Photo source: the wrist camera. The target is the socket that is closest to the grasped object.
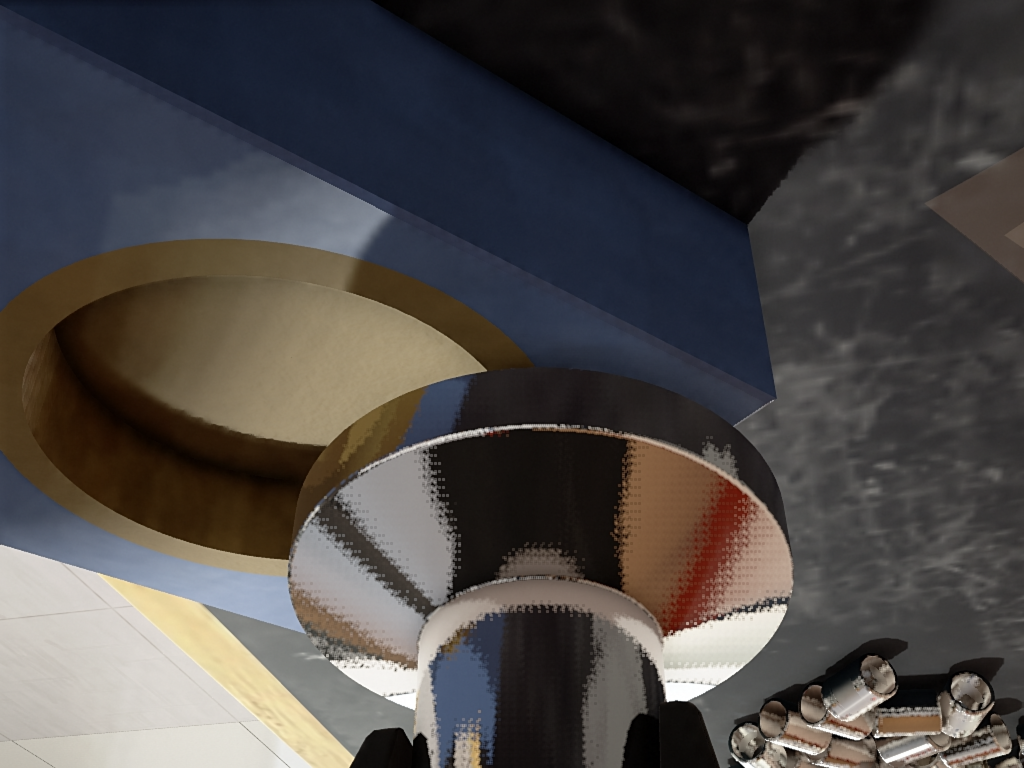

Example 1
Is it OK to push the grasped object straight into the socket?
Not yet. Tilt the grasped object's rear end 9° away from the camera, pivoting on its leading end. Move the grasped object 32.9 mm left and 8.0 mm away from the camera. Then push it straight in.
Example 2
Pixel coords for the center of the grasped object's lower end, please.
(539, 544)
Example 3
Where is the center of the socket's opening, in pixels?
(277, 442)
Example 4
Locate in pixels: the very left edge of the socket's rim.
(27, 423)
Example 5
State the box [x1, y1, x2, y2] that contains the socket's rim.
[22, 275, 518, 560]
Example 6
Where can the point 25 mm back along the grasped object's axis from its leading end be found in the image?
(540, 740)
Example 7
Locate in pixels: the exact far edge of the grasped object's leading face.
(509, 675)
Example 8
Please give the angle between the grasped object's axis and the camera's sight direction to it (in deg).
52°
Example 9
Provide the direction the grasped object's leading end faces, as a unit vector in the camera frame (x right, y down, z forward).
[0.01, -0.69, 0.73]
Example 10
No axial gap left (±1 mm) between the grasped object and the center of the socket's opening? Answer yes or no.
no
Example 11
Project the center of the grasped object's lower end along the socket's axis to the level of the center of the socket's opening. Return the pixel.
(538, 426)
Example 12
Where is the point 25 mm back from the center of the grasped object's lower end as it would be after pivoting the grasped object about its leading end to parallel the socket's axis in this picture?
(540, 756)
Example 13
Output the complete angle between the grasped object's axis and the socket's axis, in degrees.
9°
